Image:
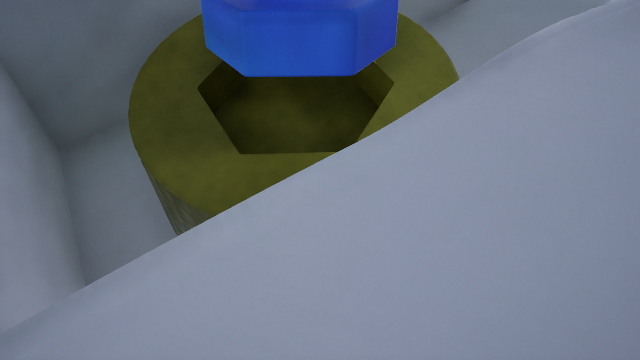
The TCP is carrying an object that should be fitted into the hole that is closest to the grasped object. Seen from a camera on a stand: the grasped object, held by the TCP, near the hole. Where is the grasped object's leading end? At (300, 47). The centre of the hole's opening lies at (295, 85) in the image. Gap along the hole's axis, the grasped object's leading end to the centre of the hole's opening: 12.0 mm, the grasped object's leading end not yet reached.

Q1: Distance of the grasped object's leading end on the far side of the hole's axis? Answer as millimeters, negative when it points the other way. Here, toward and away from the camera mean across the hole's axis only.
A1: +1
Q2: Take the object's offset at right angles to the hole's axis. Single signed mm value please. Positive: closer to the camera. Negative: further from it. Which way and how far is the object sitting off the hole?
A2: -1
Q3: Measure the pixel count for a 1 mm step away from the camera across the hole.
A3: 2.5
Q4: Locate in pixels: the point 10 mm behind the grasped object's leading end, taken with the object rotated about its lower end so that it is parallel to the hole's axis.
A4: (299, 14)
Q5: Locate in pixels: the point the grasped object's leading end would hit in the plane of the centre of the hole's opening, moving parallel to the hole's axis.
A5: (302, 81)
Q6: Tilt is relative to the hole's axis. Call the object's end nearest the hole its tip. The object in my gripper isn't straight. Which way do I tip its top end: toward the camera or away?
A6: Toward the camera.
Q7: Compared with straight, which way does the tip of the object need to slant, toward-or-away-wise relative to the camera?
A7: Away from the camera
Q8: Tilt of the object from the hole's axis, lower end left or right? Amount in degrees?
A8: 2 degrees left
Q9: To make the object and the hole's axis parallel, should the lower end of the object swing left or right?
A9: Right
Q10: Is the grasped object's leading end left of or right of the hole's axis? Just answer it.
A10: Right
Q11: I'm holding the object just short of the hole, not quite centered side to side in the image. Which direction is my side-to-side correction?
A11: Leftward.
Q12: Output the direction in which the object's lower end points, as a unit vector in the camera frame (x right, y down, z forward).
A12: [0.01, 0.85, 0.53]
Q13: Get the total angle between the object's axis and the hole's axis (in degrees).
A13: 22
